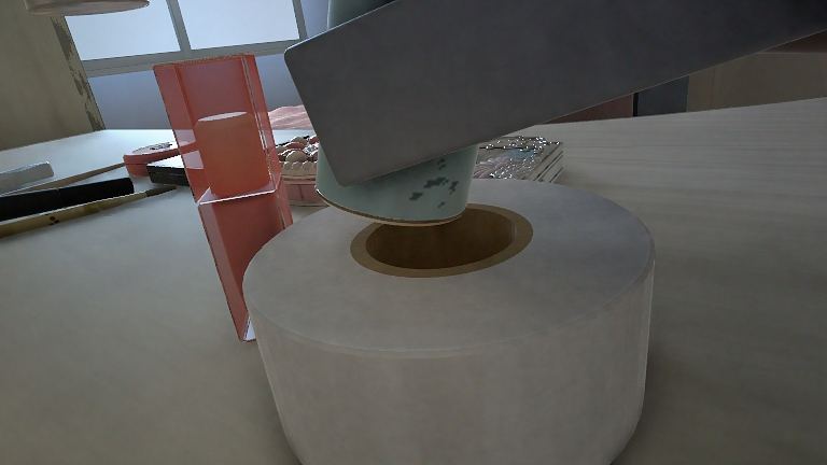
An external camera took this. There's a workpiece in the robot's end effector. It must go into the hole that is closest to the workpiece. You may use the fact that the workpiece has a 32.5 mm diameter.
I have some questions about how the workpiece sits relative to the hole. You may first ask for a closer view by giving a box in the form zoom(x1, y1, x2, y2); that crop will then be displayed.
zoom(240, 60, 600, 420)
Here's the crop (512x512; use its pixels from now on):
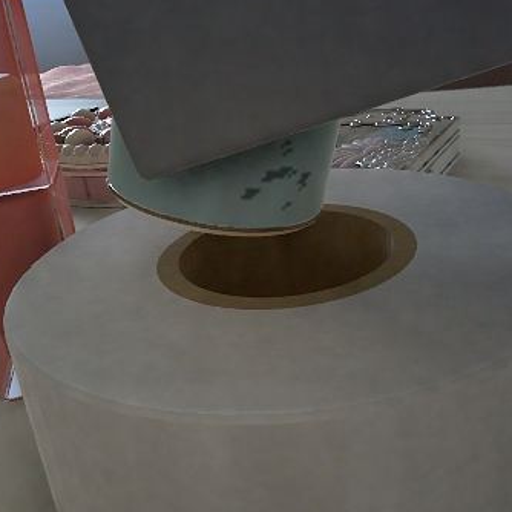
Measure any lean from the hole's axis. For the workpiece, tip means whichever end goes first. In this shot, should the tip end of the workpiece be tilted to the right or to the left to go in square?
It should be tilted to the right.
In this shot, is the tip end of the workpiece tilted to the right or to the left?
It's tilted to the left.
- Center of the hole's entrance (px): (284, 247)
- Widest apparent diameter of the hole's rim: 217 px
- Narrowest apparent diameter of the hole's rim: 85 px
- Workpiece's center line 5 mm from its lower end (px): (219, 166)
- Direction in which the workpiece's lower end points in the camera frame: [-0.15, 0.92, 0.37]
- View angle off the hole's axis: 67°
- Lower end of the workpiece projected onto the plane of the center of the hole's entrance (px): (223, 253)
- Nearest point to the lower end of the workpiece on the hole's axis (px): (278, 191)
